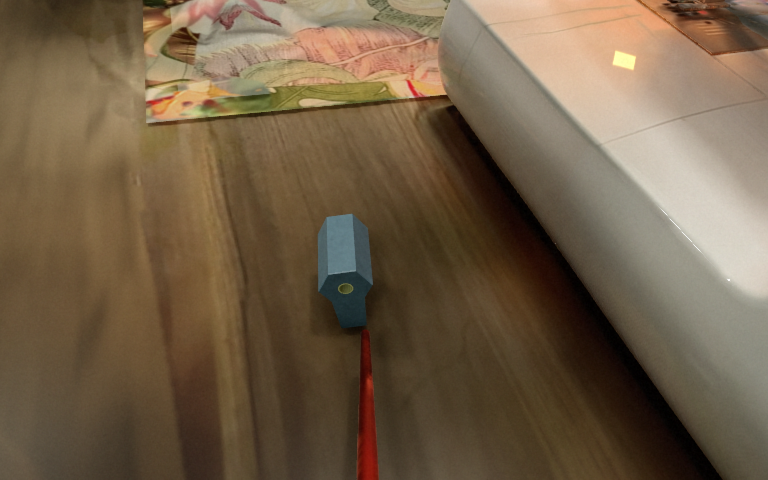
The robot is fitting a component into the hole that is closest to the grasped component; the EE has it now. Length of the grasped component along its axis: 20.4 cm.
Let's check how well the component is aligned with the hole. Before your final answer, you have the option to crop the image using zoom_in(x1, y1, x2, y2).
zoom_in(300, 280, 450, 430)
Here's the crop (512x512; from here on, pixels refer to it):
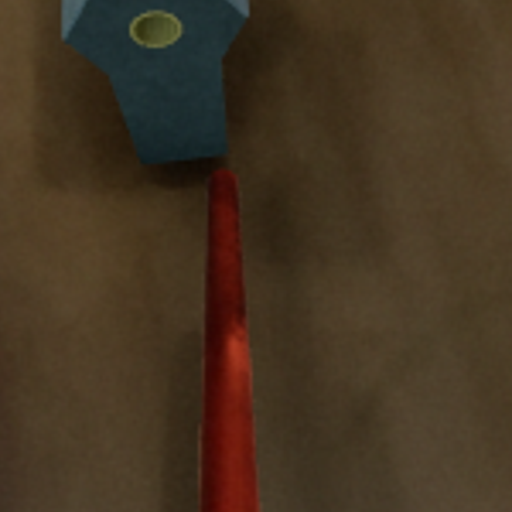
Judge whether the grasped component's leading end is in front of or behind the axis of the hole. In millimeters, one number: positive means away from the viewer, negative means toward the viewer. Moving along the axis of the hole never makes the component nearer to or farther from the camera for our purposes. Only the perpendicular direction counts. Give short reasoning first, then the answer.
Leading end at (223, 177), hole at (155, 29)
Gap along the axis ≈ 20.3 mm
Pushed straight in, it lands at (212, 39)
Its miss has a component of 13.3 px away from the viewer
Scale that way ≈ 5.7 px/mm
Offset = 13.3 / 5.7 = 2.3 mm
So: +2.3
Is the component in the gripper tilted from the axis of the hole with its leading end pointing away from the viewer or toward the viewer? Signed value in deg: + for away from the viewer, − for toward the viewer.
+17
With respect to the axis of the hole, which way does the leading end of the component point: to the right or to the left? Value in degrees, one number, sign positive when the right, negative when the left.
+3
